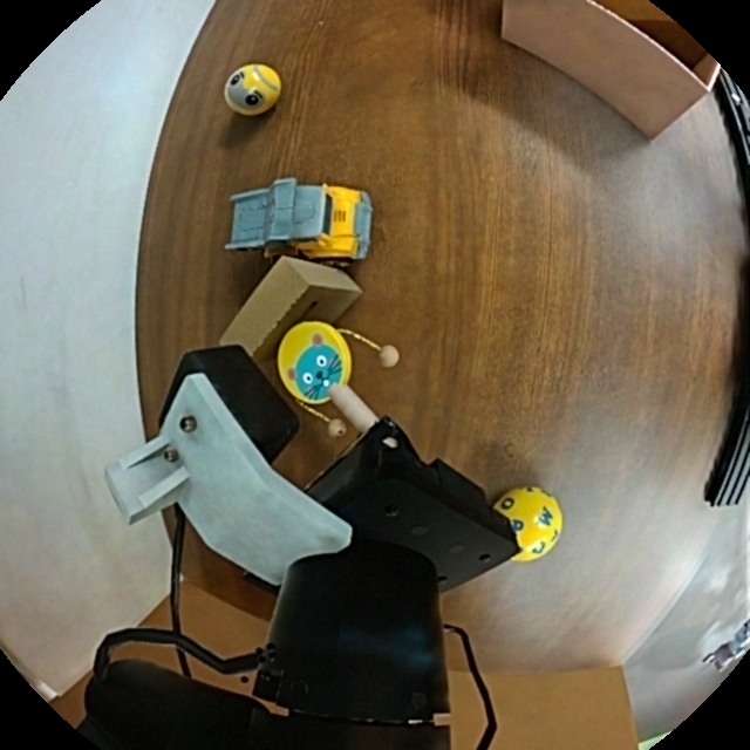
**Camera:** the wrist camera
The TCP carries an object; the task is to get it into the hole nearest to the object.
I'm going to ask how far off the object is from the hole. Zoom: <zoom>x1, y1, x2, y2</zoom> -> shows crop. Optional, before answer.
<zoom>240, 270, 410, 440</zoom>
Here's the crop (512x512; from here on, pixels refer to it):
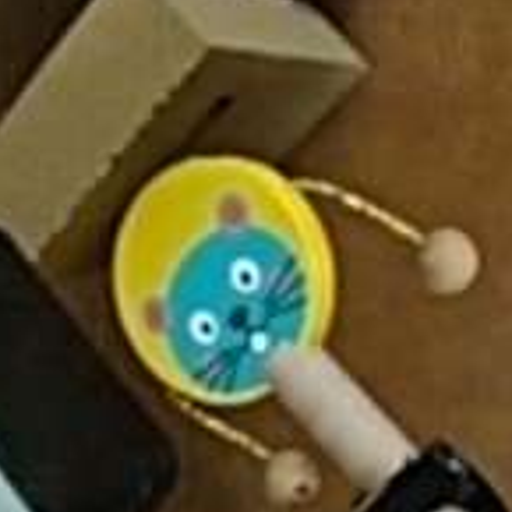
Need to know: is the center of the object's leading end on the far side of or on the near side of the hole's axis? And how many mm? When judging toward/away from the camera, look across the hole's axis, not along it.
Unclear from this view: probably between 11.0 mm to the near side and 0.0 mm. I'd look again from closer, or from another side.
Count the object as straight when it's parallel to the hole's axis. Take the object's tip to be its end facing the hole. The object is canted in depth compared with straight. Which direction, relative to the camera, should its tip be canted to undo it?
Toward the camera
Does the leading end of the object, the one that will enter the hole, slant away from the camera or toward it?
away
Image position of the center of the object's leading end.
(144, 198)
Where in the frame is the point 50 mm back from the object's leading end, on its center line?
(294, 364)
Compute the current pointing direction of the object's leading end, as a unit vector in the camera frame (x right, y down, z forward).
[-0.68, -0.71, 0.16]
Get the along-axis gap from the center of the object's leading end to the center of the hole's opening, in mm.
3.0 mm
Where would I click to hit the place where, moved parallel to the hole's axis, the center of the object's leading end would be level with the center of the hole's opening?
(136, 188)
